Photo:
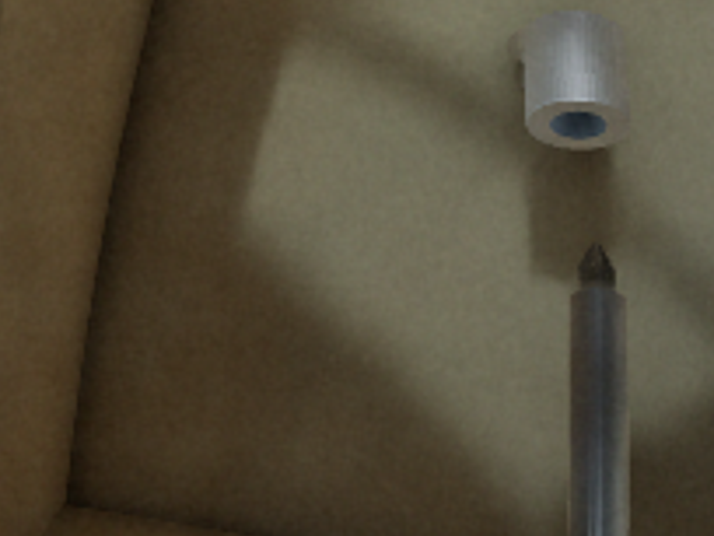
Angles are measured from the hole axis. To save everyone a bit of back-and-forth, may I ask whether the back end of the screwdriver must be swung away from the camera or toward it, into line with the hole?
Away
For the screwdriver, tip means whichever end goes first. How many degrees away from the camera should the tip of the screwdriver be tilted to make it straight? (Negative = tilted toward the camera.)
-4°
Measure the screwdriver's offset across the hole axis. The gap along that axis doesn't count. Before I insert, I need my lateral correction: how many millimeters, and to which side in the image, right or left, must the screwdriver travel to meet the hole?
2.3 mm, left
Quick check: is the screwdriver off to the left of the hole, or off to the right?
It's off to the right.
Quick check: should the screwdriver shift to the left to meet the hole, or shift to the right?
It should shift to the left.
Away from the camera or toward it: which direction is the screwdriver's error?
Toward the camera.
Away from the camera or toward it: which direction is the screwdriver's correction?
Away from the camera.
